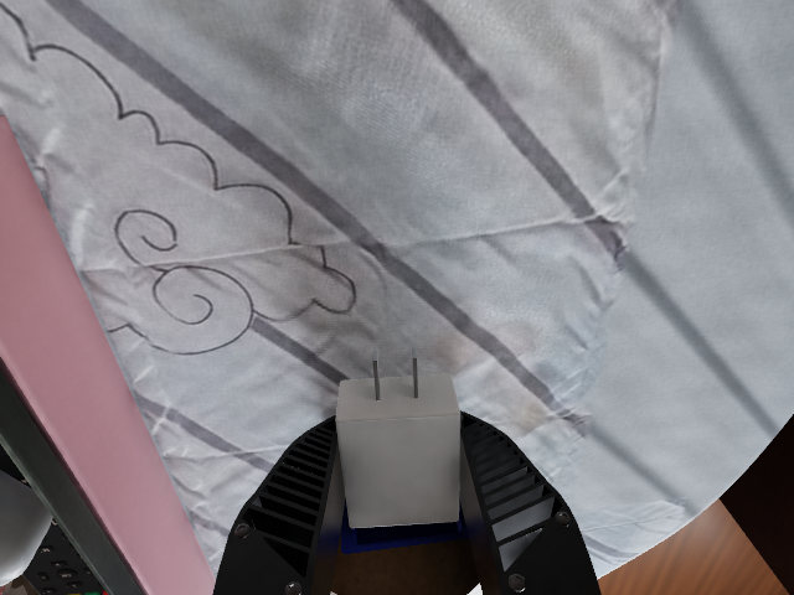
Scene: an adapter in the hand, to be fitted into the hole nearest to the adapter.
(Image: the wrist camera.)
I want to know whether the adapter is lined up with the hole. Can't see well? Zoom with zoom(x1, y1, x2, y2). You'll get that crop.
zoom(270, 315, 550, 595)
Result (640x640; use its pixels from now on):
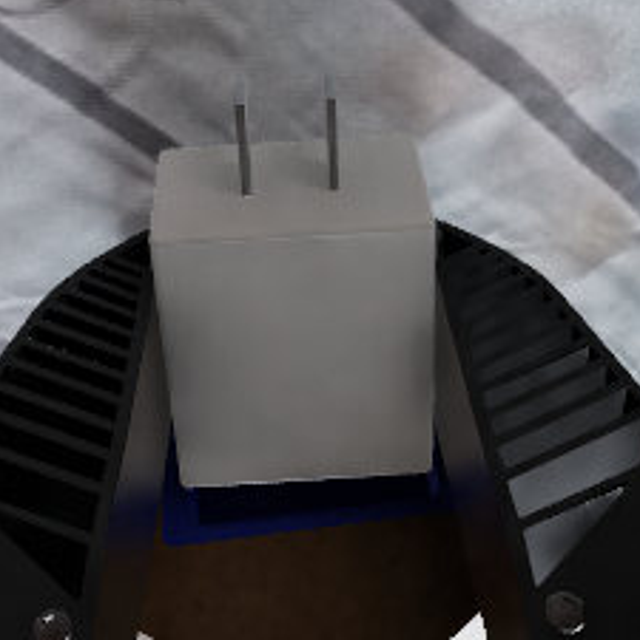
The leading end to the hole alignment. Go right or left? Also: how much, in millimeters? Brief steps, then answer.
Leading end at (304,427), hole at (308,440)
Gap along the axis ≈ 4.8 mm
Pushed straight in, it lands at (305,439)
Its miss has a component of 3.1 px left
Scale that way ≈ 6.38 px/mm
Offset = 3.1 / 6.38 = 0.5 mm
Answer: 0.5 mm right
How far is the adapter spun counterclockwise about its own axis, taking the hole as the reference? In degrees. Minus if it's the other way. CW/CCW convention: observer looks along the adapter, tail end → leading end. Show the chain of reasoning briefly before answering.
Across its leading end, its midline runs from (184,435) to (423,420)
Matched to the hole, that would run from (184,440) to (422,415)
So it's rolled about 3° clockwise
Answer: -3
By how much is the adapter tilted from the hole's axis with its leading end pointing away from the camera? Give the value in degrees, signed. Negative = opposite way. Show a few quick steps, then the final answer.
Leading end at (304,427)
50 mm back along its center line: (288,164)
If it were straight, that would be at (292,271)
The difference has a component of 118.8 px farther from the camera
At about 6.93 px/mm, that's 118.8 / 6.93 = 17.1 mm
Its tail end leans asin(17.1 / 50) = 20° that way, so its leading end points closer to the camera
Answer: -20
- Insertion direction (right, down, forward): [0.04, 0.69, 0.72]
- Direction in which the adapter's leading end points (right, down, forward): [0.05, 0.90, 0.44]
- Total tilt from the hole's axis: 20 degrees
